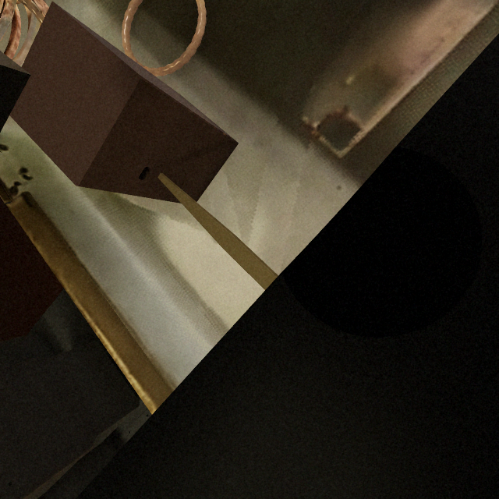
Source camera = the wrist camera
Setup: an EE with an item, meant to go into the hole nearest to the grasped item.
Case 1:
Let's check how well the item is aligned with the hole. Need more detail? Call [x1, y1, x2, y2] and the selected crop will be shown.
[130, 130, 230, 230]
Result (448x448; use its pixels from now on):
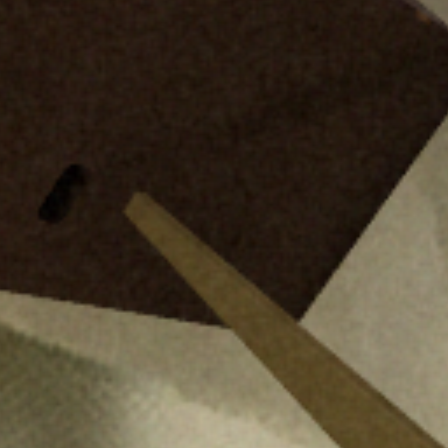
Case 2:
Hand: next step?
Move the item 3.9 mm toward the bottom of the picture and 3.0 mm nearer to the camera. Then guide it straight in.
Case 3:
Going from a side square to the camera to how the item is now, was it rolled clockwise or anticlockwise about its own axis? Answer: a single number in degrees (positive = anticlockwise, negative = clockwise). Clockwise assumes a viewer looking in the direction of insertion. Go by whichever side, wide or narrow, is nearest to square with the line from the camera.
19
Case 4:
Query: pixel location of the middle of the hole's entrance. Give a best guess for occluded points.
(64, 194)
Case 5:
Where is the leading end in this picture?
(135, 203)
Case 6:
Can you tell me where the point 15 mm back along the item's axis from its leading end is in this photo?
(239, 303)
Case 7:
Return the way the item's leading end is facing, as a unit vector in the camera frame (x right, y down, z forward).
[-0.71, -0.67, 0.23]
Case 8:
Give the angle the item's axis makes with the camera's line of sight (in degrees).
57
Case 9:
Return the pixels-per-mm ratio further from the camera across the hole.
6.8
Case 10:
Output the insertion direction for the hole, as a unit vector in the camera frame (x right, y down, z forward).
[-0.71, -0.66, 0.24]
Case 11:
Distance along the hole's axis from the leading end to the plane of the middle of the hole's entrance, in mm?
4.0 mm
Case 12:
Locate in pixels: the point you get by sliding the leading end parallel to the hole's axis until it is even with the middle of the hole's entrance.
(108, 177)
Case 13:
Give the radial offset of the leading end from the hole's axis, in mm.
4.9
